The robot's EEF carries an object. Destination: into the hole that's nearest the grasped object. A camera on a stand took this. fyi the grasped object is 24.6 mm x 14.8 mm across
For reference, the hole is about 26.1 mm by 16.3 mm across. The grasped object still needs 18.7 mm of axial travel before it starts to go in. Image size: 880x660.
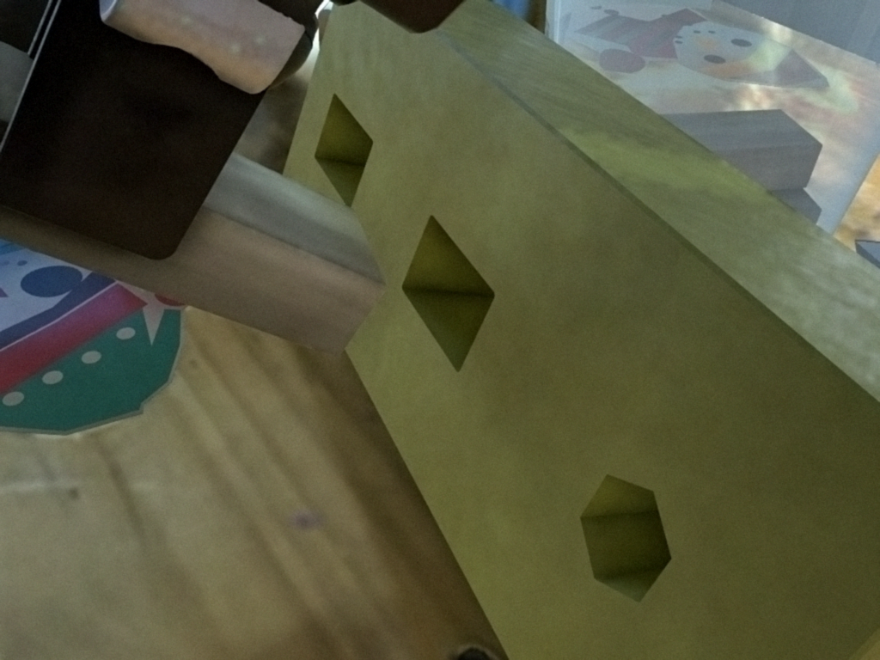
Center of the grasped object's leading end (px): (347, 280)
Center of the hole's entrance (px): (444, 290)
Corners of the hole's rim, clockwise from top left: (431, 213), (495, 294), (458, 374), (401, 287)
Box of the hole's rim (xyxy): [401, 213, 495, 374]
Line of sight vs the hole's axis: 57.6°
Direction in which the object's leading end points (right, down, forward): [0.78, 0.32, 0.54]
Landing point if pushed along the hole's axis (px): (444, 289)
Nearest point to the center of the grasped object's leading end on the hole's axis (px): (347, 281)
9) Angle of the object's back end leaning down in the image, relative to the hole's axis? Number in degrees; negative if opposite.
-15.5
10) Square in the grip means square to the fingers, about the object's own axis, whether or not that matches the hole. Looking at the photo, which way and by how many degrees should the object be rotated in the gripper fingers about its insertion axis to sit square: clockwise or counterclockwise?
clockwise, 2.8°
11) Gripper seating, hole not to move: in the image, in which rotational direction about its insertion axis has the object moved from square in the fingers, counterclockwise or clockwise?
Counterclockwise
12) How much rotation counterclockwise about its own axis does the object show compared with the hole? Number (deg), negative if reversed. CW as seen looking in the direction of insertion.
-1.4
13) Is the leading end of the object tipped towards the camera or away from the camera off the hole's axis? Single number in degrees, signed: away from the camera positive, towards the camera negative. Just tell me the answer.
1.1
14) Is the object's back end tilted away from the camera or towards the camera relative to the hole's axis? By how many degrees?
Towards, 1.1°
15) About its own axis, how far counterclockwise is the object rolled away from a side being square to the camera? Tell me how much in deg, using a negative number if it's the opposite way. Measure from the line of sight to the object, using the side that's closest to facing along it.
-25.0
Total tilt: 15.5°
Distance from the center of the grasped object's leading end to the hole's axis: 0.2 mm
